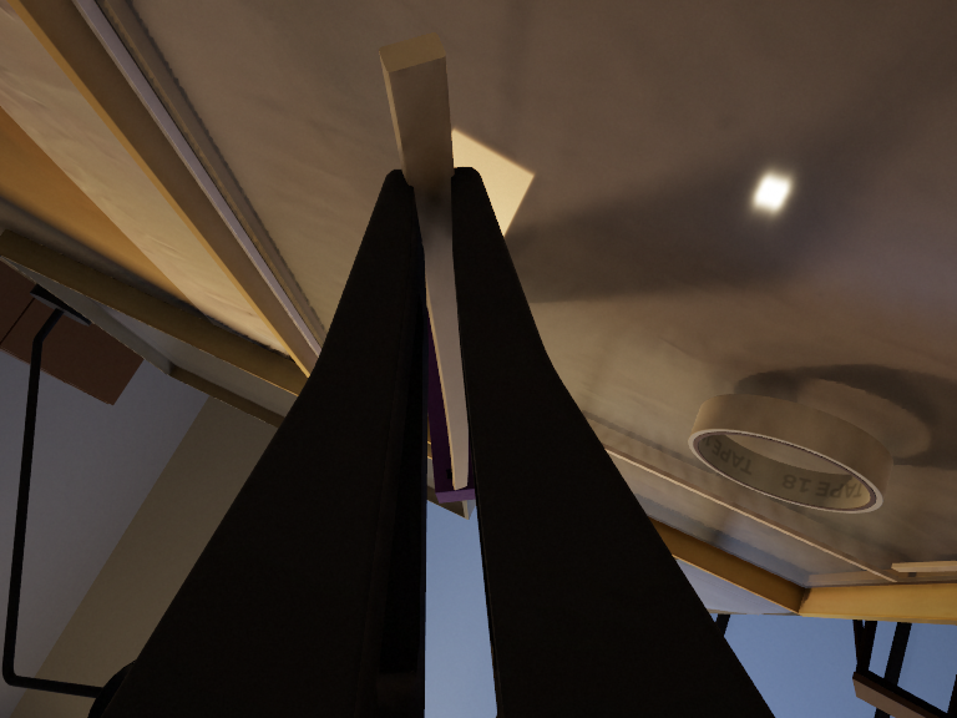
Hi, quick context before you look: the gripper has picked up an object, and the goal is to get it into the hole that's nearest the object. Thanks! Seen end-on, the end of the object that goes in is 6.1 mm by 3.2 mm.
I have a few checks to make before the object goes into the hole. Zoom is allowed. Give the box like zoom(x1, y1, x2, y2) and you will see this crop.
zoom(370, 440, 500, 570)
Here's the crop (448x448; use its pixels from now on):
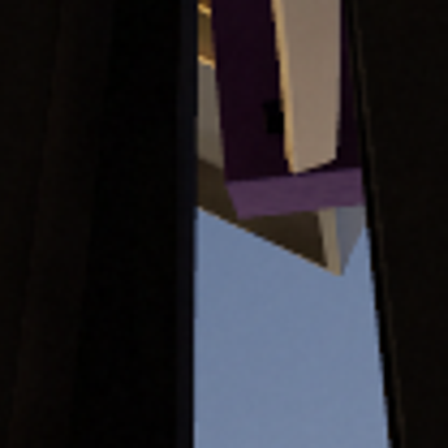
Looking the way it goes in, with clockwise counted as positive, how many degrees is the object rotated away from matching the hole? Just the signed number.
-13
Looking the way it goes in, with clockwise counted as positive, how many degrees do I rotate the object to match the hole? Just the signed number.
+13
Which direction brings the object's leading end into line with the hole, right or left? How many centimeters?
Left, 0.27 cm
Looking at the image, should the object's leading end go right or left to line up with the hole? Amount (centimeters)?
Left, 0.27 cm
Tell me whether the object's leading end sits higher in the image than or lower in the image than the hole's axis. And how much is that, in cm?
Lower, 0.55 cm
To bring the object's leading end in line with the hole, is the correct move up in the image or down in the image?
Up
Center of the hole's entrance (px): x=290, y=115
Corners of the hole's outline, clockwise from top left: x=261, y=101, x=317, y=95, x=320, y=128, x=264, y=134
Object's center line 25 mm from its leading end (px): x=307, y=119
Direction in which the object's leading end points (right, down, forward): [-0.01, 0.34, 0.94]
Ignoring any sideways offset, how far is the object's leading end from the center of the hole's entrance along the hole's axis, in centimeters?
Unclear when looking along the axis: roughly 0.00 to 0.80 cm. A look from the side would help.
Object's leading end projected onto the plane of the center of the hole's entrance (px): x=311, y=157
